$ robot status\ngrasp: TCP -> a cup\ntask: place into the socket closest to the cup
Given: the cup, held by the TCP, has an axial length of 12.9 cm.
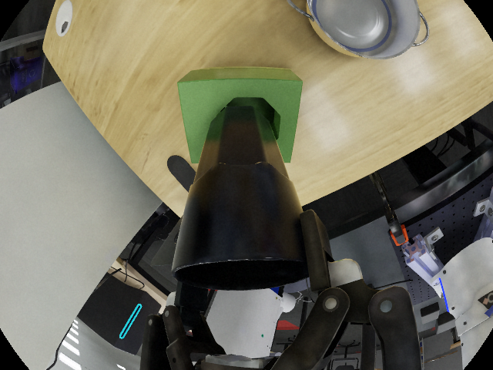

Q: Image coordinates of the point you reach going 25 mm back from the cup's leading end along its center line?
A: (240,147)
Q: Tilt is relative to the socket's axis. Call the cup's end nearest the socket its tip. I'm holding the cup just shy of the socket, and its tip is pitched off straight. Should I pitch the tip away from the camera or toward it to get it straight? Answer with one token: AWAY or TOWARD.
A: AWAY
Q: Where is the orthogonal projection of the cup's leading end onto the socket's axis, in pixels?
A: (248,129)
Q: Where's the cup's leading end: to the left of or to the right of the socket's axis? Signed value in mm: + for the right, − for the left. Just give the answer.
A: -8
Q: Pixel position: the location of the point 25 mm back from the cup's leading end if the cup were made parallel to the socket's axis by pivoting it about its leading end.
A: (239,144)
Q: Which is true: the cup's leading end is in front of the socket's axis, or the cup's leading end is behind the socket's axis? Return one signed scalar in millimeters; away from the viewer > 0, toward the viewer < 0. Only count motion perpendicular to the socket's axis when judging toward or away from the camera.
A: +1
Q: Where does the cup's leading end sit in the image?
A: (239,130)
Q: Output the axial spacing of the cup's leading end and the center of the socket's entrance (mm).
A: 4
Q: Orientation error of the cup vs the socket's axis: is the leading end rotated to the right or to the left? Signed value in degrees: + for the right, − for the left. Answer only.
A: -2
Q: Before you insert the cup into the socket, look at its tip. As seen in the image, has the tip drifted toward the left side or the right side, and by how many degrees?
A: The left side, 2 degrees
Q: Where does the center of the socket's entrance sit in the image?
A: (248,127)
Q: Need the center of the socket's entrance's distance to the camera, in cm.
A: 18.6 cm
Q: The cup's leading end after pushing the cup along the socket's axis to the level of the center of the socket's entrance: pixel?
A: (239,127)
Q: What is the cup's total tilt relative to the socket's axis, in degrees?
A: 7
